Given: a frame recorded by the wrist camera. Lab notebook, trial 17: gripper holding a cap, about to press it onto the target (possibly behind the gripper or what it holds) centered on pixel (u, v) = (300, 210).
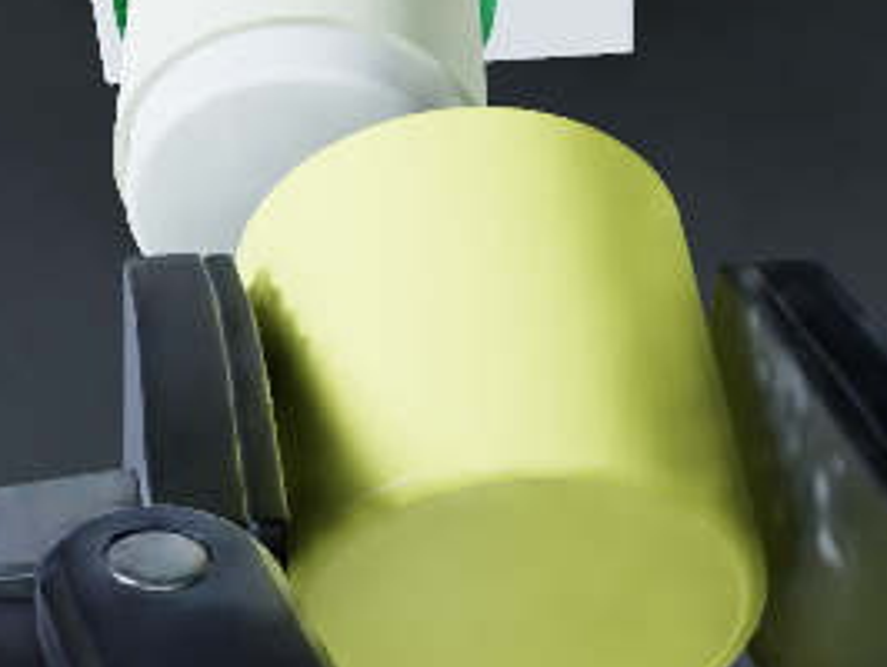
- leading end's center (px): [456, 266]
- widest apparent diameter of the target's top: 356 px
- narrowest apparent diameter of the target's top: 264 px
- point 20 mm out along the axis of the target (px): [297, 417]
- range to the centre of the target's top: 18.1 cm
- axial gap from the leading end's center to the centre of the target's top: 6 mm
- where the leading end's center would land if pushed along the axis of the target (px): [453, 211]
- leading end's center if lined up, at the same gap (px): [299, 264]
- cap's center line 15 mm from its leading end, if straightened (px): [465, 426]
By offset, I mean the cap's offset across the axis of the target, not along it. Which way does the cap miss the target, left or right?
right
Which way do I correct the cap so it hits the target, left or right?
left
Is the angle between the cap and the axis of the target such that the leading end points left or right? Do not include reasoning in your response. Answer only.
left
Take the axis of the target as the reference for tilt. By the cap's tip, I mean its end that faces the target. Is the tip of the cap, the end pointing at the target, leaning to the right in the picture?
No
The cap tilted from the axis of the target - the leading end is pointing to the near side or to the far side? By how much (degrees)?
5° to the near side
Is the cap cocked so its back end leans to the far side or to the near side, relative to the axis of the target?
far side
